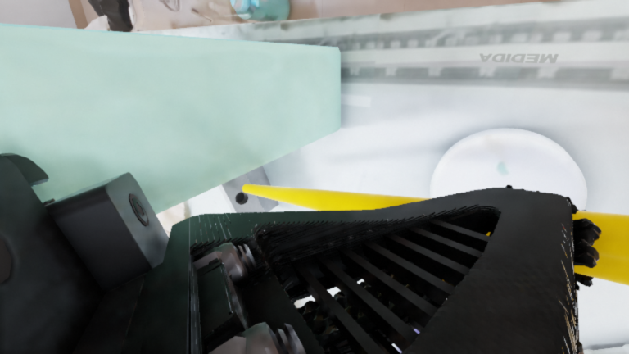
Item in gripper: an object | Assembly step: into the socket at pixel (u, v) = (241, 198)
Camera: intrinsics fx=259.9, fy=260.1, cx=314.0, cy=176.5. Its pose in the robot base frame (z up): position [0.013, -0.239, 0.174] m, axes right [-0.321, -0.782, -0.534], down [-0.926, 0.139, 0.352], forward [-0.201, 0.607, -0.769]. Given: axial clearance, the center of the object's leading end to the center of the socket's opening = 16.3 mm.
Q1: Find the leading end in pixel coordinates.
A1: (246, 188)
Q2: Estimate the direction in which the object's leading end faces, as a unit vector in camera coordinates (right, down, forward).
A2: [-0.61, -0.03, 0.79]
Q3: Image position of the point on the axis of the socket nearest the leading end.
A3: (246, 200)
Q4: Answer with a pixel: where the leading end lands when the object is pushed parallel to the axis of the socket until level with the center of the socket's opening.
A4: (242, 187)
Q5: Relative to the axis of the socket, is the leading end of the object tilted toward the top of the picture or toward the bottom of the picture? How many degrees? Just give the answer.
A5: 1° up
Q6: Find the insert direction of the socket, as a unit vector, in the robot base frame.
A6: [-0.02, 0.89, -0.46]
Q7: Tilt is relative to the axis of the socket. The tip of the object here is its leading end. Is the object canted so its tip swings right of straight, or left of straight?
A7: Left
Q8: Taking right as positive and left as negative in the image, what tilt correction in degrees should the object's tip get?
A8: 12°
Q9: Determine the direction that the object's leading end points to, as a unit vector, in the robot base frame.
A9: [0.07, 0.95, -0.29]
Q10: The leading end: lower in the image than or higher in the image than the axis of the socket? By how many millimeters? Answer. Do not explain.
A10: 8.5 mm higher
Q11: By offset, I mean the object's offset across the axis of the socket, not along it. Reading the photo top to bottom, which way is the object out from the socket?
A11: Toward the top
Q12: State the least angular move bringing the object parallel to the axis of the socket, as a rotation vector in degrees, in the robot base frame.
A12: [-10, 2, 4]
